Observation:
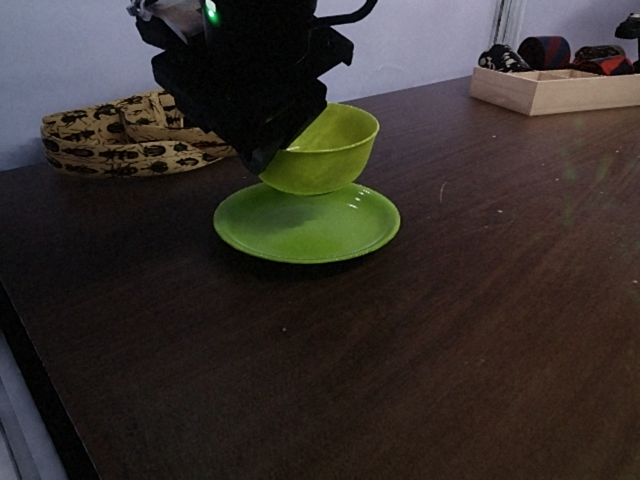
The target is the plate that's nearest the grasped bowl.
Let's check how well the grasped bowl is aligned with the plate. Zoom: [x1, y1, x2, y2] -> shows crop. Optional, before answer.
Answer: [190, 50, 490, 350]
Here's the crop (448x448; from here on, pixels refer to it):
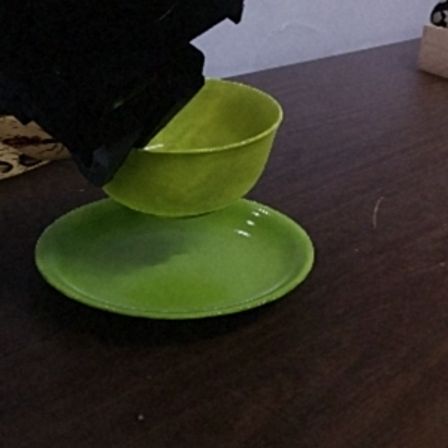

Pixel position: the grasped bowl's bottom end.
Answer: (177, 195)

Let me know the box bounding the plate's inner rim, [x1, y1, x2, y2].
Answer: [44, 192, 304, 311]

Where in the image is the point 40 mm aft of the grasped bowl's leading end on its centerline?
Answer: (176, 128)

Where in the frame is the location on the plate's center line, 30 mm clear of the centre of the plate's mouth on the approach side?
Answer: (175, 191)

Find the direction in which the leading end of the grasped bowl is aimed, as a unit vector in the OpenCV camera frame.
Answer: [0.00, 0.82, 0.57]

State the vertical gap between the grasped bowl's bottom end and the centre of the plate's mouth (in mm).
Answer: 17.6 mm

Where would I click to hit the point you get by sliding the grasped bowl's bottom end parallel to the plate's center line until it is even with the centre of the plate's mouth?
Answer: (177, 223)

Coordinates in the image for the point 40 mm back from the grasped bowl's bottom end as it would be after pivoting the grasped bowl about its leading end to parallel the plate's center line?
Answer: (177, 126)

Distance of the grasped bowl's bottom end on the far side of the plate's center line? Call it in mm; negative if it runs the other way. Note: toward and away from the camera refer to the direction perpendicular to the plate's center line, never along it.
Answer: 24.2

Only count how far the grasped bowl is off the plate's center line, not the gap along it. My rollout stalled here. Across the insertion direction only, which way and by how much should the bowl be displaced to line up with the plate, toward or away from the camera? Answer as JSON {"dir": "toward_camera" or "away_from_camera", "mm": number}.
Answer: {"dir": "toward_camera", "mm": 24.2}

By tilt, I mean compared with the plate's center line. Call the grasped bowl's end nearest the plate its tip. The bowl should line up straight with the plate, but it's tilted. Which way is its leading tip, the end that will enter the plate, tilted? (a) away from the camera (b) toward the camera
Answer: a

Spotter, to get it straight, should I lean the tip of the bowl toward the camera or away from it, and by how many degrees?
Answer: Toward the camera, 5°

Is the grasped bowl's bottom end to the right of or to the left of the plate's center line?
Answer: right

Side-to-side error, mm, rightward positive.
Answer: 1.4 mm

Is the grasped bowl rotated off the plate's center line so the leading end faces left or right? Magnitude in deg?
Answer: right, 1°
